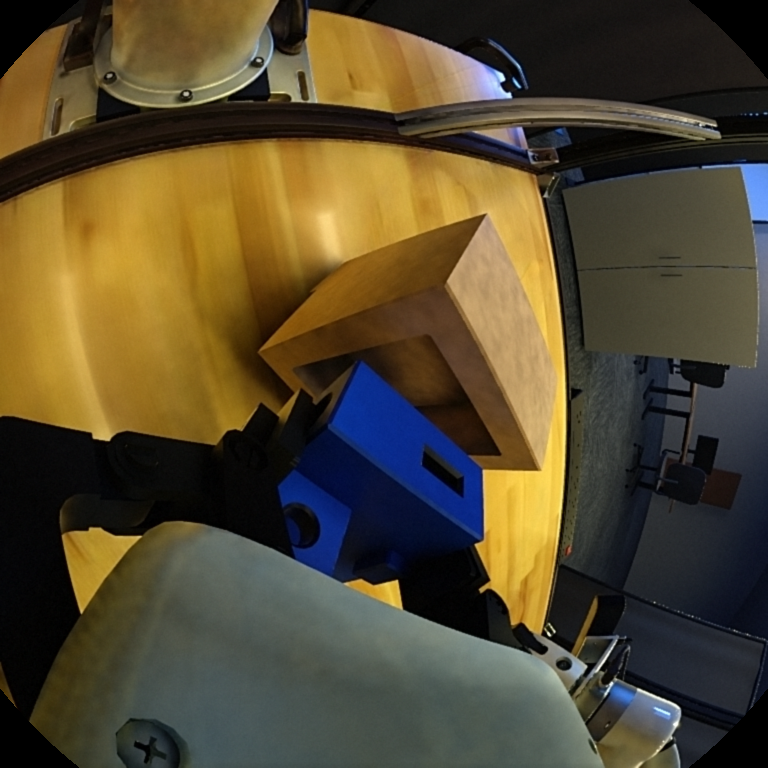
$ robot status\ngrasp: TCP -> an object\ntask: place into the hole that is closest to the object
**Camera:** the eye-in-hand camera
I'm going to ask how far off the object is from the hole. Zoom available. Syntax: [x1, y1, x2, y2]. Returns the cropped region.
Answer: [180, 260, 570, 650]
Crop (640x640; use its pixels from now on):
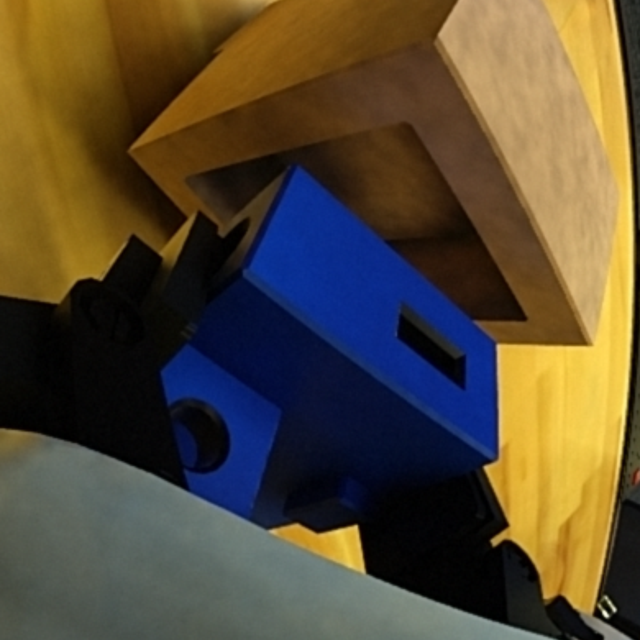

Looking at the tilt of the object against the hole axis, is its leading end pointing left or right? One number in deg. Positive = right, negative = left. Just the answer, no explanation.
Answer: -8

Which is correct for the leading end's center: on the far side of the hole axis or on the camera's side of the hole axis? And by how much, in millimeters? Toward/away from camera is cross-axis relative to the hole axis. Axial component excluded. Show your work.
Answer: Leading end at (288, 338), hole at (343, 246)
Gap along the axis ≈ 29.7 mm
Pushed straight in, it lands at (340, 246)
Its miss has a component of 1.5 px away from the camera
Scale that way ≈ 1.89 px/mm
Offset = 1.5 / 1.89 = 0.8 mm
Answer: 0.8 mm to the far side

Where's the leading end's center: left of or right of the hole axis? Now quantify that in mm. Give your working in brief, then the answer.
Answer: Leading end at (288, 338), hole at (343, 246)
Gap along the axis ≈ 29.7 mm
Pushed straight in, it lands at (340, 246)
Its miss has a component of 2.0 px left
Scale that way ≈ 3.75 px/mm
Offset = 2.0 / 3.75 = 0.5 mm
Answer: 0.5 mm left

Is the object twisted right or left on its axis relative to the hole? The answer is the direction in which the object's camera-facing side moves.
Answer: Left

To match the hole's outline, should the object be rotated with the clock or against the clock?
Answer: with

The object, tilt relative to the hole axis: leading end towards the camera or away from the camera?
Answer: Away

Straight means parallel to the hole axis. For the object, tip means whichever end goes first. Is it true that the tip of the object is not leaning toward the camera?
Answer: Yes

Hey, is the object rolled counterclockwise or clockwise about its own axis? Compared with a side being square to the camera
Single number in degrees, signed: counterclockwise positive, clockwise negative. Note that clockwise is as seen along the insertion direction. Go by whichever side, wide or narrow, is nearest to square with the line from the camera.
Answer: -28

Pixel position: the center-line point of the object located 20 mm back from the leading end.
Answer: (267, 403)

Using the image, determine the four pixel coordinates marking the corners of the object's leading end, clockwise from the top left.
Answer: (119, 326), (295, 159), (499, 341), (286, 443)

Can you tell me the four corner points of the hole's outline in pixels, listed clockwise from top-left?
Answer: (180, 178), (408, 120), (529, 321), (307, 313)

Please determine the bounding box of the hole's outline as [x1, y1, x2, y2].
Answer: [180, 120, 529, 321]

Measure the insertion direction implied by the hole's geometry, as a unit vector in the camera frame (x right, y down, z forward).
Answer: [0.43, -0.71, 0.55]

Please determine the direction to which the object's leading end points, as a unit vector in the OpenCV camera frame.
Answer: [0.18, -0.54, 0.82]
